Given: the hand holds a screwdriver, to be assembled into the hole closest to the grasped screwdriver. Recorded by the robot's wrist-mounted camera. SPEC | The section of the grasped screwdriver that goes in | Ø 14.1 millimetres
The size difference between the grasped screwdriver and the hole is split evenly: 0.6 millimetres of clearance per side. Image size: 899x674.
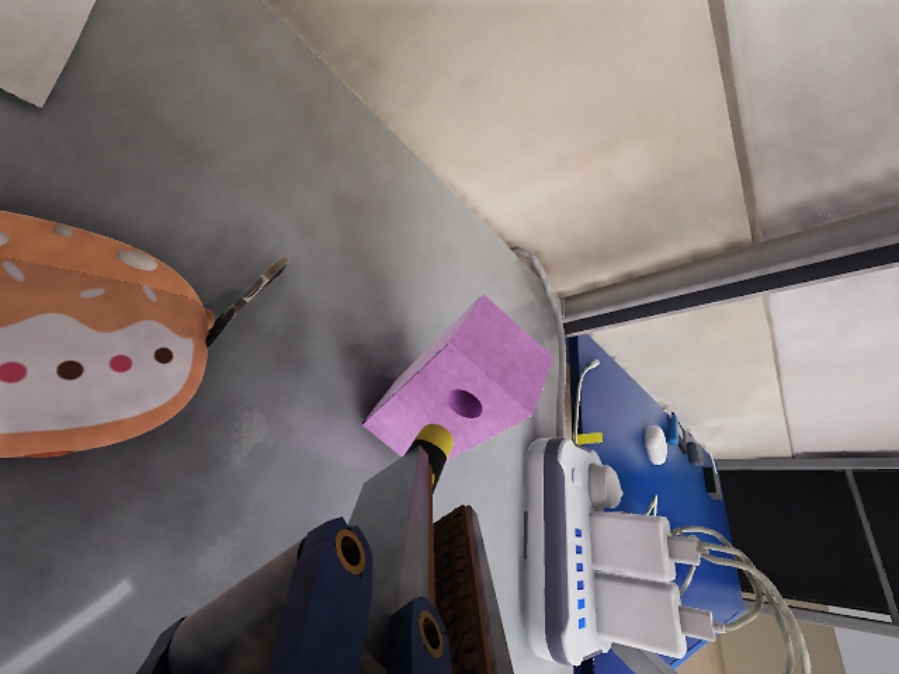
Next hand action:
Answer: Swing the screwdriver's tail end 7° nearer to the camera, pivoting on its leading end. Shift the screwdriver 3 mm to the right and 2 mm nearer to the camera. Then slide it straight in.
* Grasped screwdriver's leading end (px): [440, 430]
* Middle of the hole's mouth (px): [464, 404]
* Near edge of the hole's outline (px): [470, 393]
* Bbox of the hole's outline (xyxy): [446, 389, 482, 418]
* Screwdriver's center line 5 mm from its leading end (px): [434, 441]
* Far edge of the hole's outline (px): [458, 414]
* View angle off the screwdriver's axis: 63°
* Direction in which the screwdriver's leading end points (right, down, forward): [0.41, -0.66, 0.63]
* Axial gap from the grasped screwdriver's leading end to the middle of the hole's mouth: 14 mm
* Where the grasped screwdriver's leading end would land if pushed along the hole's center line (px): [456, 403]
